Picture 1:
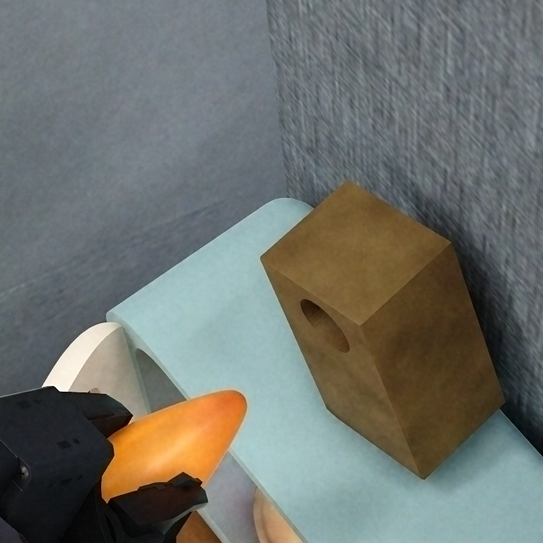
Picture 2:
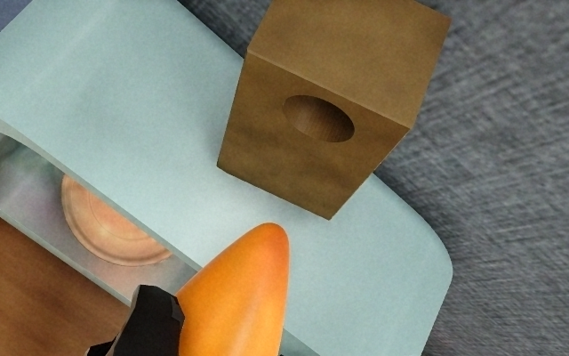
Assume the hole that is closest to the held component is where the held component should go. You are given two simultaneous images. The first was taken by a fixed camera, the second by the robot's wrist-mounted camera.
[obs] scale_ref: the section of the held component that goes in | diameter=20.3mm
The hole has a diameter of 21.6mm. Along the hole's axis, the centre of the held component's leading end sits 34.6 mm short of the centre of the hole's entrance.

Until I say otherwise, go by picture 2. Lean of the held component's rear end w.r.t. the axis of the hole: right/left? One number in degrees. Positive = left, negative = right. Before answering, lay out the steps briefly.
Leading end at [277, 225]
30 mm back along its center line: [221, 332]
If it were straight, that would be at [229, 336]
The difference has a component of 9.1 px left
At about 4.28 px/mm, that's 9.1 / 4.28 = 2.1 mm
Its rear end leans asin(2.1 / 30) = 4° that way, so its leading end points right
So: 4

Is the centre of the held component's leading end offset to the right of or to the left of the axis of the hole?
right

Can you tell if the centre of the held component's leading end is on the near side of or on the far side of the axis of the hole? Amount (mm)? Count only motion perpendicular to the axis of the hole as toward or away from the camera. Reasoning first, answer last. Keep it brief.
Picture 2: leading end at [277, 225], hole at [317, 119]
Picture 1: leading end at [243, 395], hole at [324, 325]
Let g be the gap along the axis, d the offset away from picture 2's camera, and s the offset to the right in picture 2
s ≈ 1.6 mm
In picture 2 it looks 28.4 mm out along the axis: 0.86 g + 0.5 d = 28.4
In picture 1 it looks -0.9 mm across the axis (down is positive): 0.68 d + 0.74 s = -0.9
Solving: g = 34.8 mm, d = -3.1 mm
So: near side, 3.1 mm

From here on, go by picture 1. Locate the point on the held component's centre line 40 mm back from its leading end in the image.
[141, 479]

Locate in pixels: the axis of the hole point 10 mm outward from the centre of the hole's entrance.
[301, 347]

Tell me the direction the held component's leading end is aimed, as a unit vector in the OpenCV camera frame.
[0.76, -0.61, 0.24]

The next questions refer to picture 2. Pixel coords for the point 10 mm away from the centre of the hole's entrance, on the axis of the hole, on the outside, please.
[305, 148]

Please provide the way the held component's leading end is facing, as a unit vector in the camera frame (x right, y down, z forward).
[0.44, -0.80, 0.41]

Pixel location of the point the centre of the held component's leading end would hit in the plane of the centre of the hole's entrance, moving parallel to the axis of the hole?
[325, 116]

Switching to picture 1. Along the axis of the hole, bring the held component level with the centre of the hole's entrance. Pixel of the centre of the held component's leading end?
[325, 321]

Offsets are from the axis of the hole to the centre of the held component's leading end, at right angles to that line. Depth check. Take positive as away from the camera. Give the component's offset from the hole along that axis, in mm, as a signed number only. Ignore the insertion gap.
-3.3
